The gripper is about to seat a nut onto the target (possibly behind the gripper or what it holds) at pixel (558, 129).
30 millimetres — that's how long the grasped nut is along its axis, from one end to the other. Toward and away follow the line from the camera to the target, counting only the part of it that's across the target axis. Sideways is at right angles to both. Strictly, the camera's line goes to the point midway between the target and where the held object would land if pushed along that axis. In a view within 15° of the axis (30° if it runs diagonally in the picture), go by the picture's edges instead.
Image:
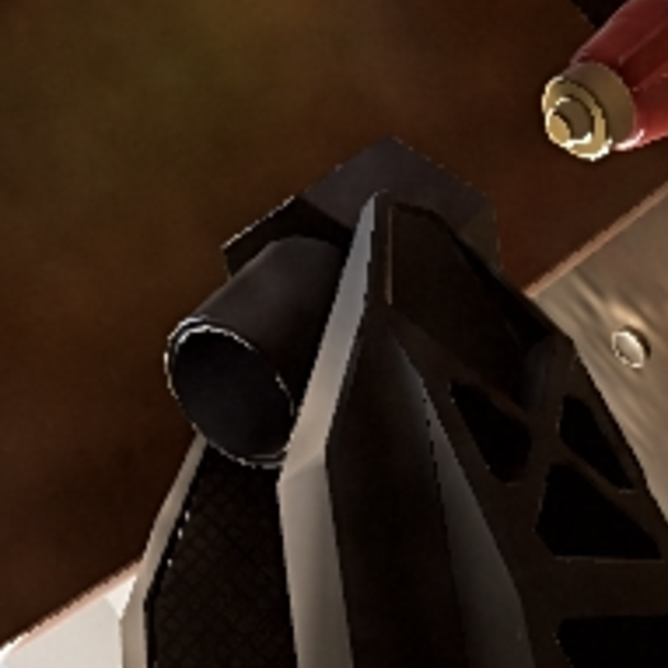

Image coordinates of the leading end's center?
(407, 246)
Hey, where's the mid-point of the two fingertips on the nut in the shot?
(289, 271)
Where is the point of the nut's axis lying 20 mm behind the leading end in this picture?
(297, 339)
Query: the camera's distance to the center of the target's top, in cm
12.5 cm
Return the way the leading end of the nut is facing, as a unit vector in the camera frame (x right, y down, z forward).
[0.55, -0.37, 0.75]
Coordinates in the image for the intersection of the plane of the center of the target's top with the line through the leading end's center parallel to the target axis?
(566, 145)
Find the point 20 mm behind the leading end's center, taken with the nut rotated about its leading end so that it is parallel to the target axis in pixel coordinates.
(252, 342)
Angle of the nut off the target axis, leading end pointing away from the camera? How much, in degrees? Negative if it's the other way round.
20.8
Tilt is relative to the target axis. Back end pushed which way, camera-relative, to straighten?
Away from the camera.
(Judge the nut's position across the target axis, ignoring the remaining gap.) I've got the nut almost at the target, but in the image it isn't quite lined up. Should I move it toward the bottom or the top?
top
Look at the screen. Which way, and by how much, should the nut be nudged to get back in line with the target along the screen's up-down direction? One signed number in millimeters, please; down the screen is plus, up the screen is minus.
-2.0 mm
